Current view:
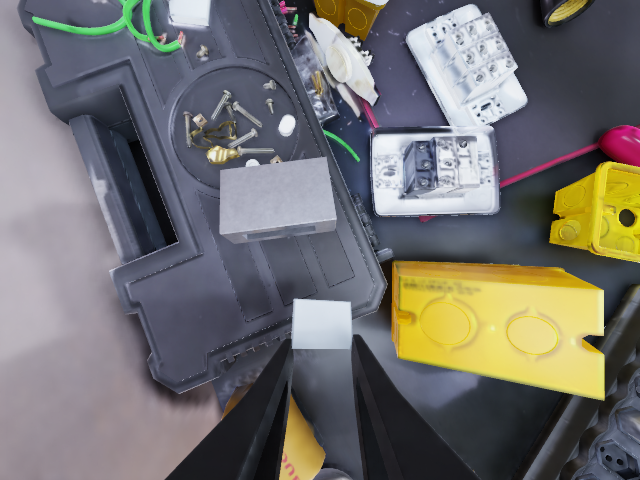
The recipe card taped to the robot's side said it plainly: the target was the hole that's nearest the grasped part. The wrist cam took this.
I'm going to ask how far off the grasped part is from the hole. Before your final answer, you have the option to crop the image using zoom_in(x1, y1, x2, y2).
zoom_in(180, 180, 400, 400)
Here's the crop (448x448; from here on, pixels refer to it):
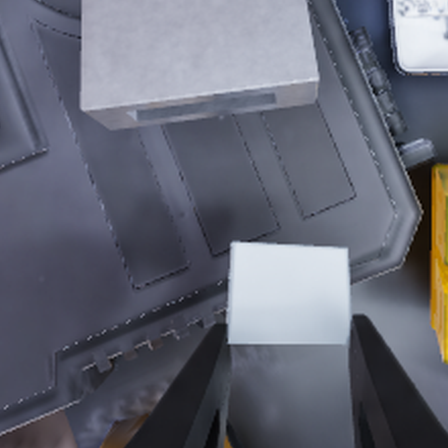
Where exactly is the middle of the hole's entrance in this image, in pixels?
(203, 107)
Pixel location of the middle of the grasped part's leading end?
(290, 245)
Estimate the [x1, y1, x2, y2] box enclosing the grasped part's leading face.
[231, 241, 347, 249]
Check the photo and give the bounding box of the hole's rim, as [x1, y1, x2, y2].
[126, 92, 276, 121]
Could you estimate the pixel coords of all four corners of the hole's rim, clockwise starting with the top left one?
(126, 112), (275, 92), (276, 103), (136, 121)
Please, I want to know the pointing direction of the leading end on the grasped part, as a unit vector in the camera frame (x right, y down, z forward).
[0.01, -0.90, 0.44]
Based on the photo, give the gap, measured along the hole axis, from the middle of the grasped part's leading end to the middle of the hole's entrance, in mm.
30.7
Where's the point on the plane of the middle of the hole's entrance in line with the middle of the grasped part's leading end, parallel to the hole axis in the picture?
(274, 121)
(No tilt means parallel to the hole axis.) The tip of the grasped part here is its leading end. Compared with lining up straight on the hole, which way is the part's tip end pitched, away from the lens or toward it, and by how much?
Away from the lens, 8.3°
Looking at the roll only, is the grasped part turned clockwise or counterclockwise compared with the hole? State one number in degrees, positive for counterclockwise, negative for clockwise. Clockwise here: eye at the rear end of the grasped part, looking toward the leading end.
-16.3
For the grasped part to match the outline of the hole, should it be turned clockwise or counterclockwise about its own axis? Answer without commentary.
Counterclockwise
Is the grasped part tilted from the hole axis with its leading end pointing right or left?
Right
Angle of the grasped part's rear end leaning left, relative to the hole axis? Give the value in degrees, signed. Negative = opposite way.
+8.3
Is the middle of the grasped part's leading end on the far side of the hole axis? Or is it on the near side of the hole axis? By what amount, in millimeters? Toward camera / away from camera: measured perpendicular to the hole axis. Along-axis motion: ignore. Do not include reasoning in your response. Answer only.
15.3 mm to the far side
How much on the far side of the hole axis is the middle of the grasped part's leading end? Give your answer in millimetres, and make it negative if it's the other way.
+15.3
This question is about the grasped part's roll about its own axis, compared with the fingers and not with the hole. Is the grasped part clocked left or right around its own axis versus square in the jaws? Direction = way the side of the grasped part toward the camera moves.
Right
